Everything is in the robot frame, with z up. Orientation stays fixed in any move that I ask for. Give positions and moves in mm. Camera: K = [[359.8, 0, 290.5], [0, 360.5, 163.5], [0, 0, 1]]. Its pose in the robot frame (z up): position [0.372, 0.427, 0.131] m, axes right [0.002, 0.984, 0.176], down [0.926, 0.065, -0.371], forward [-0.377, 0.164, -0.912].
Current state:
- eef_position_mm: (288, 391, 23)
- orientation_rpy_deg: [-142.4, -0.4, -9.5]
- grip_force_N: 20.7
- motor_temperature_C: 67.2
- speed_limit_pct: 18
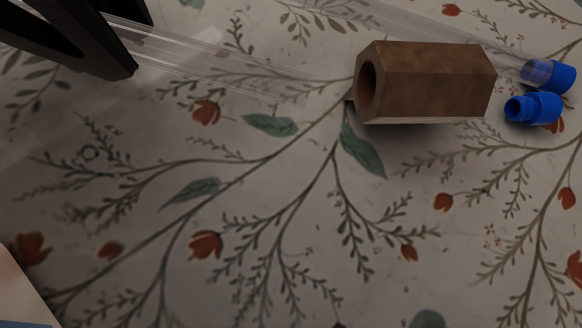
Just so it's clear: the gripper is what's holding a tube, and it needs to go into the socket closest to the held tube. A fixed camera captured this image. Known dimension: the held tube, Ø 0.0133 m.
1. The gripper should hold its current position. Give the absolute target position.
(288, 391, 23)
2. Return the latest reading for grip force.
20.7 N
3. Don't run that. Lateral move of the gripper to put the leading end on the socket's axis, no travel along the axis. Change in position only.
(-2, 0, 3)
